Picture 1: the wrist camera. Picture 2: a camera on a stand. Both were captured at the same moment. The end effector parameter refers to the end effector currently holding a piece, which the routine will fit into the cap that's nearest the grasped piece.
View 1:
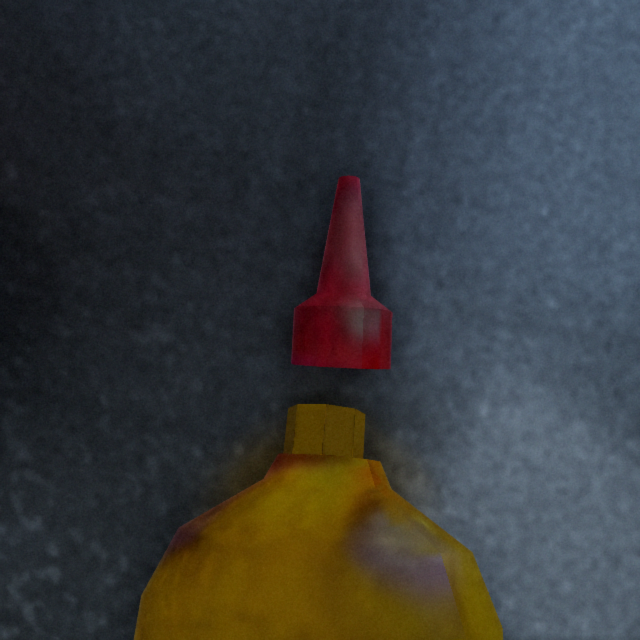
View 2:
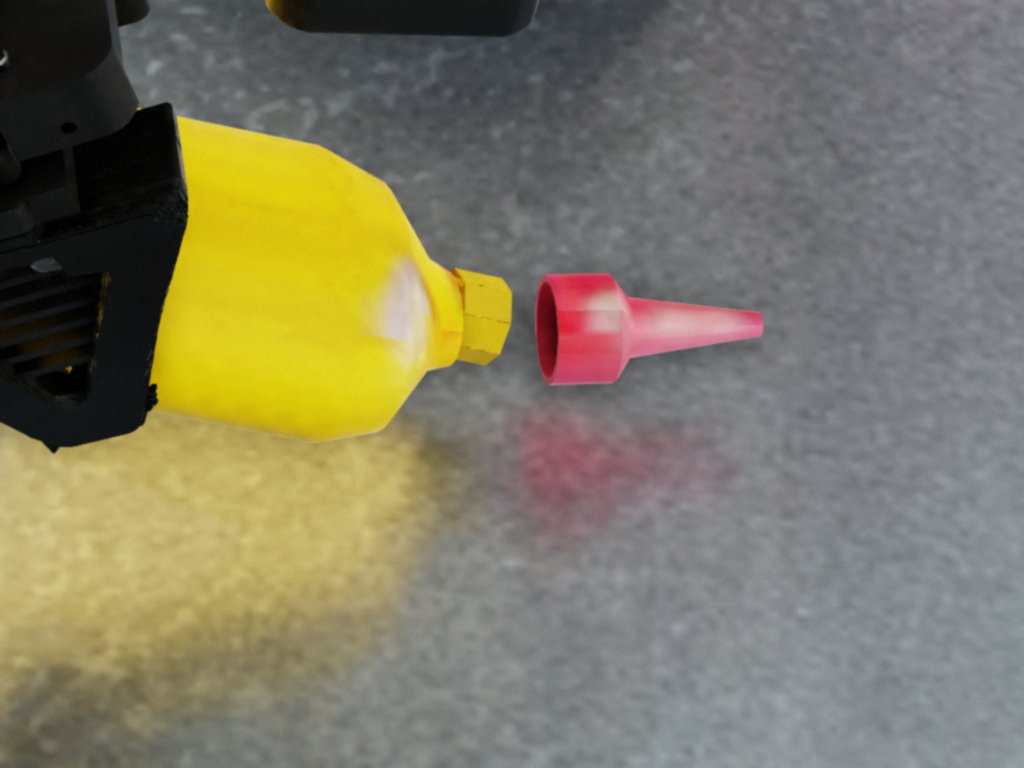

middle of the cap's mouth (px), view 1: (340, 365)
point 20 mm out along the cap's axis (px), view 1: (334, 466)
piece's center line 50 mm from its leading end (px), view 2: (226, 265)
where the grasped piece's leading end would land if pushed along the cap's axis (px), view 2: (546, 320)

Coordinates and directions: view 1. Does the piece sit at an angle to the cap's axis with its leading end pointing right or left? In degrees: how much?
0°
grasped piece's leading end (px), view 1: (326, 411)
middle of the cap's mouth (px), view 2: (548, 330)

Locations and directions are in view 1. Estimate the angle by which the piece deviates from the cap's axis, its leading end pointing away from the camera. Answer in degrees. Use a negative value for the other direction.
+18

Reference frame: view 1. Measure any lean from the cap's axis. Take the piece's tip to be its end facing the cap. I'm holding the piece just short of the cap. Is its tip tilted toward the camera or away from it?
Away from the camera.
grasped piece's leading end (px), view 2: (493, 321)
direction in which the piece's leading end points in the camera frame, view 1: [0.08, -0.93, 0.35]

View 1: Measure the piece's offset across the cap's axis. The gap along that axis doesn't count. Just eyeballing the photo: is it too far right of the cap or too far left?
It's too far left.

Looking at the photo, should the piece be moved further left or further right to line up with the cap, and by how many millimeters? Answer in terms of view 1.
Further right, 2.2 mm
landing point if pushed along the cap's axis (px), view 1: (329, 364)
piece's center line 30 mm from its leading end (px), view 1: (313, 581)
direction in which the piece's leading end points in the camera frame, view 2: [0.90, 0.18, 0.40]

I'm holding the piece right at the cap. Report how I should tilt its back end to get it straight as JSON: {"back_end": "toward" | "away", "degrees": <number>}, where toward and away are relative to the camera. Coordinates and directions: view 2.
{"back_end": "away", "degrees": 13}

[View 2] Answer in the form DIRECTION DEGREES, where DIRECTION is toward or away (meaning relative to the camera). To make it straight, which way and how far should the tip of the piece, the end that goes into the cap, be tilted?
toward 13

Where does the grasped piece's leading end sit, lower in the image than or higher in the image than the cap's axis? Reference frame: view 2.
higher

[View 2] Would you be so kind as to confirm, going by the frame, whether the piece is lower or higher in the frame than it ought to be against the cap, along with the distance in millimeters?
Higher, 1.6 mm
